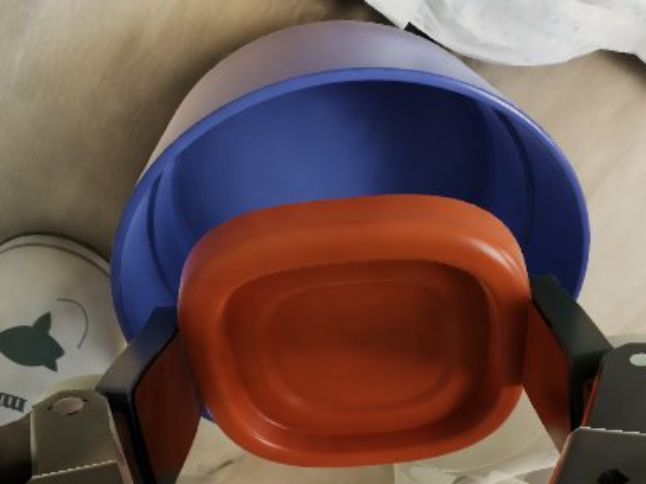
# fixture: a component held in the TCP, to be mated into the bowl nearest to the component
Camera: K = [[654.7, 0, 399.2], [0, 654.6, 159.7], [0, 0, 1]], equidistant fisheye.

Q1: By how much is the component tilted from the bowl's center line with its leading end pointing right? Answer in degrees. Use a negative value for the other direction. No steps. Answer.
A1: 6
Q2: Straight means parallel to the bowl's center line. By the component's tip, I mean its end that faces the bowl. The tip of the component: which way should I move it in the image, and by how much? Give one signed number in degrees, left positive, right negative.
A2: 6°
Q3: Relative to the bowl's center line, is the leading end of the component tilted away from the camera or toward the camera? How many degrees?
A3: Away, 1°
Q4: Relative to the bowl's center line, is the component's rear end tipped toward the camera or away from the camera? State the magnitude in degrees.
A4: Toward, 1°
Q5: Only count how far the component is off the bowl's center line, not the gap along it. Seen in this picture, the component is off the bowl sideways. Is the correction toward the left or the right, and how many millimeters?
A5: Toward the right, 1.8 mm
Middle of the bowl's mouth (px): (360, 302)
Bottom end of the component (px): (358, 339)
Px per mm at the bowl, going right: 4.7
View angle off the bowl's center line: 43°
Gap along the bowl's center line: 11.3 mm
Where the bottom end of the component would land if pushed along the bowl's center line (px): (351, 301)
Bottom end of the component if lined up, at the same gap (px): (368, 340)
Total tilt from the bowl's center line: 6°
